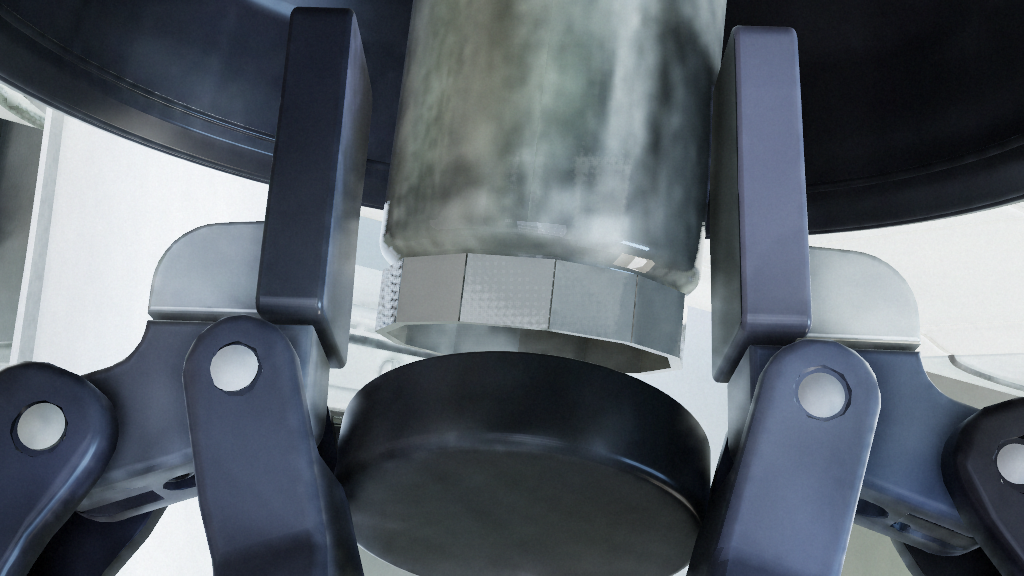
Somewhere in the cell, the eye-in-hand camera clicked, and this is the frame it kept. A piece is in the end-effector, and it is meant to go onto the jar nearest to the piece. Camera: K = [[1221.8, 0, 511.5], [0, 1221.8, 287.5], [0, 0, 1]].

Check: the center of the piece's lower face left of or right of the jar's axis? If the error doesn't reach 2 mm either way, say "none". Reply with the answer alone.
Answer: none
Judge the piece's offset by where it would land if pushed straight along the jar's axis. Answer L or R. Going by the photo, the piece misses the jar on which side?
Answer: R
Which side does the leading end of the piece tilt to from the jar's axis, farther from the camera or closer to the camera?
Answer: farther
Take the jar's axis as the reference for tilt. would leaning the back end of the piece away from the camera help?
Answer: yes
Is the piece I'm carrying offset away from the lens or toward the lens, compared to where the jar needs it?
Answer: It's offset toward the lens.
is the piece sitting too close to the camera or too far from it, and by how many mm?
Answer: too close to the camera, 1.9 mm
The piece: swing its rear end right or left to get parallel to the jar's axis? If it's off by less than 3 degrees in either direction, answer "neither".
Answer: neither
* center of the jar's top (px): [529, 350]
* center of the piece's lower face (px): [525, 446]
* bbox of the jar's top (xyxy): [377, 321, 682, 375]
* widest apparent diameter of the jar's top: 307 px
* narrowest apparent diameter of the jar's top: 42 px
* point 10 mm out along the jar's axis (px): [520, 430]
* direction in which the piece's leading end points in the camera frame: [0.09, -0.82, 0.56]
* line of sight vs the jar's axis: 82 degrees
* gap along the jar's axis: 12.0 mm
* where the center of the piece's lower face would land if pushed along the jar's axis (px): [536, 349]
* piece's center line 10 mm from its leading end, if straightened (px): [515, 529]
